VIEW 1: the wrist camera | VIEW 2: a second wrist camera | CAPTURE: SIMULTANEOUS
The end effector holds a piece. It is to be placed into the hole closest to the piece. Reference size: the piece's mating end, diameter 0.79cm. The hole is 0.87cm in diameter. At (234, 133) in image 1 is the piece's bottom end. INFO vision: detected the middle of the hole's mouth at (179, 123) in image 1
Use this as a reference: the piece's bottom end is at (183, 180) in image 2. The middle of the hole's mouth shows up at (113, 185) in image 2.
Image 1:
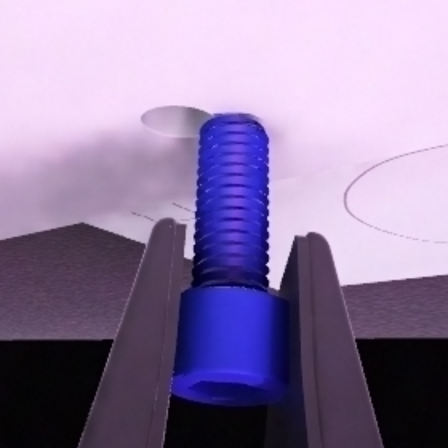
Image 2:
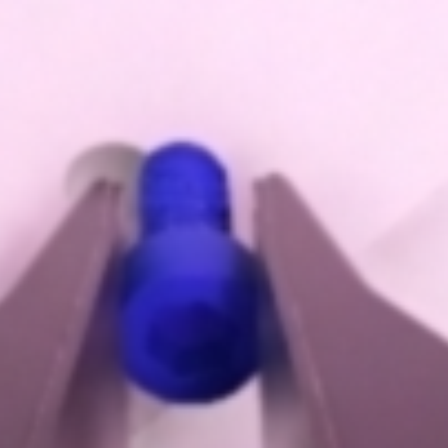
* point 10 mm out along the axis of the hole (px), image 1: (173, 206)
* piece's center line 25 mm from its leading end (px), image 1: (228, 359)
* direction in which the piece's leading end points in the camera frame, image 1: [0.07, -0.81, 0.59]
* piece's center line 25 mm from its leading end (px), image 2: (191, 321)
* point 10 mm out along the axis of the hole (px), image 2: (114, 250)
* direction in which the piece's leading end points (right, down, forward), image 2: [-0.01, -0.50, 0.87]
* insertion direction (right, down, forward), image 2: [-0.02, -0.61, 0.79]
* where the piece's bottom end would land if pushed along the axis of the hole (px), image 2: (183, 172)
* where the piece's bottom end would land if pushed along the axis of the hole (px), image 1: (234, 123)
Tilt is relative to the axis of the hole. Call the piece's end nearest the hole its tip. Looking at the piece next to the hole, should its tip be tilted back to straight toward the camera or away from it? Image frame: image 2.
Its tip should be tilted back toward the camera.
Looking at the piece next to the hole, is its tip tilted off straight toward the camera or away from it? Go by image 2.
Its tip is tilted off away from the camera.
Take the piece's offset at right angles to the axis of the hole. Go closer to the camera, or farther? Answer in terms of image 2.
Farther.
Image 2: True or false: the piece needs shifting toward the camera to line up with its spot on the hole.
False
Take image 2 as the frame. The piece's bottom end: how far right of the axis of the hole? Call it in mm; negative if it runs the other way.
6
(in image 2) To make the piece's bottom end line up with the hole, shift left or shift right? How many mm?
left, 6 mm
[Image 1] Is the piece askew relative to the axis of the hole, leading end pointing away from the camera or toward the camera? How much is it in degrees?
away, 8 degrees
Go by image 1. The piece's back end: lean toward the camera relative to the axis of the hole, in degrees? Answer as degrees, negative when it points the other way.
8
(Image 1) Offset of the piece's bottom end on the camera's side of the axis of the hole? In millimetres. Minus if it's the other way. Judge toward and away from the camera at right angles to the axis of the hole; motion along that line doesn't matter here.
1
